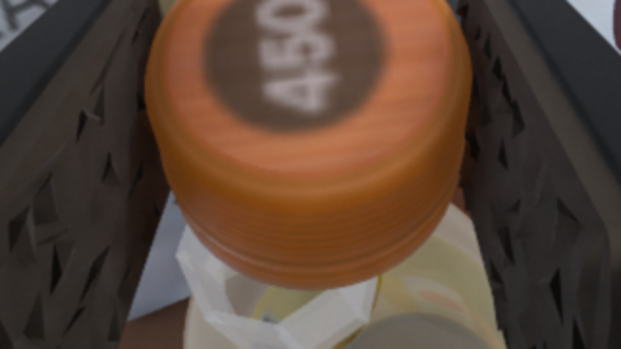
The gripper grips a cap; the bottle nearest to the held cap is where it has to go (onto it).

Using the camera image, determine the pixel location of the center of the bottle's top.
(269, 233)
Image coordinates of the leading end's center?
(315, 148)
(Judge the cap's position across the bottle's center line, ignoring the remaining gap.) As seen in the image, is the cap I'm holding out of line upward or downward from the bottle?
upward
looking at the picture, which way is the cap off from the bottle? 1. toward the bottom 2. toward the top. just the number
2
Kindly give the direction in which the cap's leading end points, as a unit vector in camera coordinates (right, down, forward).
[0.02, 0.64, 0.76]
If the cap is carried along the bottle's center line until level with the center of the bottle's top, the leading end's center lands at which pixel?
(353, 220)
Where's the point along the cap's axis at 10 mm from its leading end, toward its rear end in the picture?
(311, 100)
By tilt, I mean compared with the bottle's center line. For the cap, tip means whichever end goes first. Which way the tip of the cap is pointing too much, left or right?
It points too much to the left.
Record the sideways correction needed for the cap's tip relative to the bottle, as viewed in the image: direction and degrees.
Right, 11°
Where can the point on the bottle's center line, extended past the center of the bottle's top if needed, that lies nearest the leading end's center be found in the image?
(215, 166)
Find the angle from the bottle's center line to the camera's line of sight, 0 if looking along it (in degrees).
27°
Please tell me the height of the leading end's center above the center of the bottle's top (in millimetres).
21.4 mm
